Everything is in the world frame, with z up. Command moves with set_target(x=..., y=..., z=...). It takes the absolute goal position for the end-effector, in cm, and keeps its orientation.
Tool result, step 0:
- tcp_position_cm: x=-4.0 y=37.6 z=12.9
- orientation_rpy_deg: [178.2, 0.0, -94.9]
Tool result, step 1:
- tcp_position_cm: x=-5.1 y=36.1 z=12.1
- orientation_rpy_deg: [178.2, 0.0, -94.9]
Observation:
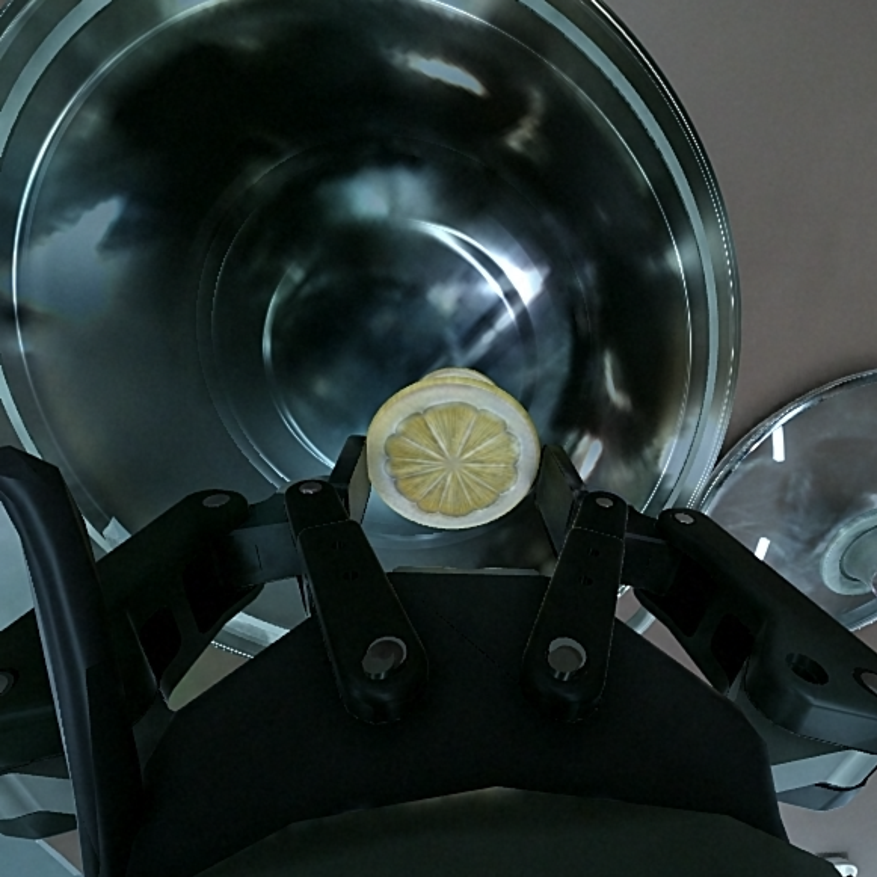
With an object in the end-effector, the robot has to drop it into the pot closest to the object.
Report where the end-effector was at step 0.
x=-4.0 y=37.6 z=12.9
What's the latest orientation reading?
[178.2, 0.0, -94.9]
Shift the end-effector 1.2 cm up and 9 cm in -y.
set_target(x=-5.1, y=27.1, z=13.3)
